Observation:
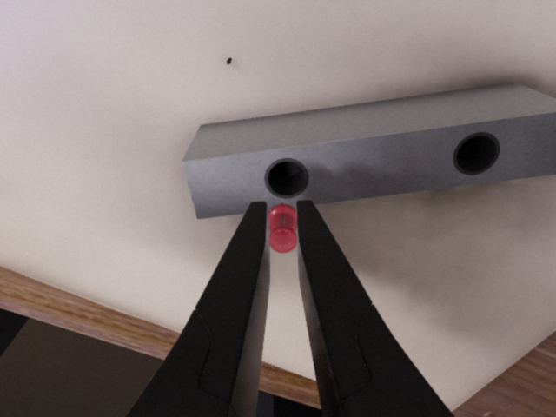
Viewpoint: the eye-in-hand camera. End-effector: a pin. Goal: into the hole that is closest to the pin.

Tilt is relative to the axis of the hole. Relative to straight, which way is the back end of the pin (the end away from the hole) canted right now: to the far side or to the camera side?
Camera side
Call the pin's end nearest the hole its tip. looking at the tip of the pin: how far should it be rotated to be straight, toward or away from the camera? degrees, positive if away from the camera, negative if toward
-5°
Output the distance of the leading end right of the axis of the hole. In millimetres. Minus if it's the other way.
-2
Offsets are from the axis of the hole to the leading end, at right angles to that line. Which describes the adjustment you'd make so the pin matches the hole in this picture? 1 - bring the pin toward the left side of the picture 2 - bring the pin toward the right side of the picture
2
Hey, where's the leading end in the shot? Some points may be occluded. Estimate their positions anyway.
(282, 202)
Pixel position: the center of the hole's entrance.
(286, 178)
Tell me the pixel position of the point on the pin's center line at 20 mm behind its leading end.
(282, 232)
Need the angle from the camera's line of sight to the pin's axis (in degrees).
23°
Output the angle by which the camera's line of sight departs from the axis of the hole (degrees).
25°
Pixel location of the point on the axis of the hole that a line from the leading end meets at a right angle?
(288, 199)
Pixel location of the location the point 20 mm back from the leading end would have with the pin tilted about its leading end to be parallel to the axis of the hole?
(283, 239)
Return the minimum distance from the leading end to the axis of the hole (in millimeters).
2 mm
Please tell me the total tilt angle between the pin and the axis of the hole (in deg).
5°
